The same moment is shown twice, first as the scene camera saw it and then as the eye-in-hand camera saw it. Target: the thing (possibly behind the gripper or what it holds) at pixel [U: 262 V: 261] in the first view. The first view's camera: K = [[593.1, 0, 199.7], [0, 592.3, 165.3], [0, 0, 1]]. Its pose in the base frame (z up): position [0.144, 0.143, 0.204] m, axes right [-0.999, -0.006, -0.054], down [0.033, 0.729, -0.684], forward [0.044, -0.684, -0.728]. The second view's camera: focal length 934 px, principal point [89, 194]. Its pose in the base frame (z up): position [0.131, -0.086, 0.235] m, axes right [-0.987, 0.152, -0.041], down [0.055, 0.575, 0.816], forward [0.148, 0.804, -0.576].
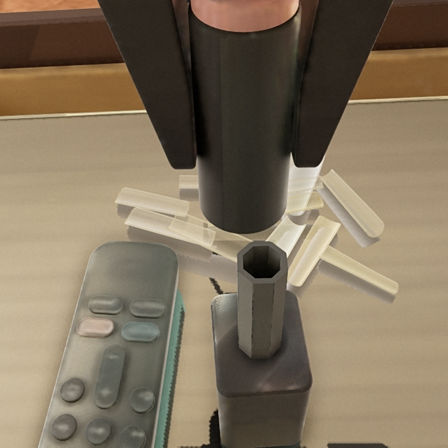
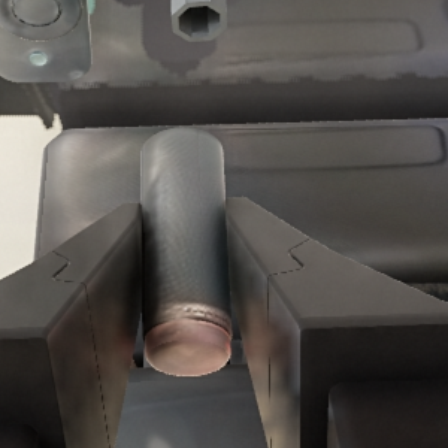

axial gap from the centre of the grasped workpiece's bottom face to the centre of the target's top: 31.6 mm
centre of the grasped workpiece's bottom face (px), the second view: [181, 153]
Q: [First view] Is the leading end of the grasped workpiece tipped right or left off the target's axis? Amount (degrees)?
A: 0 deg
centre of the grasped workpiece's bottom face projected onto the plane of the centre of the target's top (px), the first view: [243, 285]
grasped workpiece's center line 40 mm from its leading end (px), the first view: [244, 21]
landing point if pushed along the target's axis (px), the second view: [179, 44]
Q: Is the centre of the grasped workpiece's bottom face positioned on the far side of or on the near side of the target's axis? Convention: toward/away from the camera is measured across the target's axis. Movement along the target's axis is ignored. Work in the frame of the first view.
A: near side
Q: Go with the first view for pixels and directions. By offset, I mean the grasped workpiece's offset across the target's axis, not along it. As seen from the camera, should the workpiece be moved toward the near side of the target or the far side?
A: far
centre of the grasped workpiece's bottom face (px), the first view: [242, 199]
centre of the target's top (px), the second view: [199, 21]
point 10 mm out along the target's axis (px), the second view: [200, 54]
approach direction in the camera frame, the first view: [0.05, 0.68, 0.73]
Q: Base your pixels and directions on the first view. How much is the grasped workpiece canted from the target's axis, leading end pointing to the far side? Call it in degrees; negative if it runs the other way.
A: -1
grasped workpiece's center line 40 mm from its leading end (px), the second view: [186, 324]
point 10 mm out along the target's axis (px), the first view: [263, 237]
